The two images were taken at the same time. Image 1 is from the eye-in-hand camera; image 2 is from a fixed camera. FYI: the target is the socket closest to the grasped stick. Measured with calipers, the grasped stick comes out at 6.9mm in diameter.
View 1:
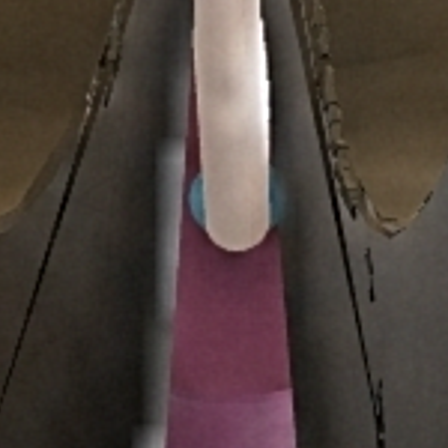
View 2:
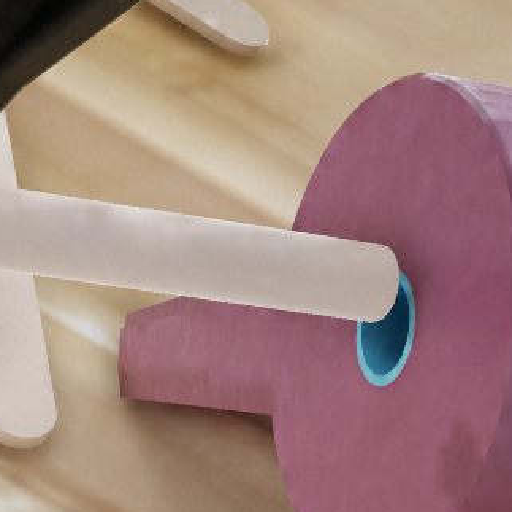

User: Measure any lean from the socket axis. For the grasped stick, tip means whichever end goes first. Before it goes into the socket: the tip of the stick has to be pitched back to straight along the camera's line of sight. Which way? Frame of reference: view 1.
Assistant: Toward the lens
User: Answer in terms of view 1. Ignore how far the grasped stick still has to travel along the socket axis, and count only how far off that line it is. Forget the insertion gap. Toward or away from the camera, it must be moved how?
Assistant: Away from the camera
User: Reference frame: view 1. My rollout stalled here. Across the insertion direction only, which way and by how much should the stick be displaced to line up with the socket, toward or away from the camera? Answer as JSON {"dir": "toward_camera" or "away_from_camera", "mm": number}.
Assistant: {"dir": "away_from_camera", "mm": 5.1}
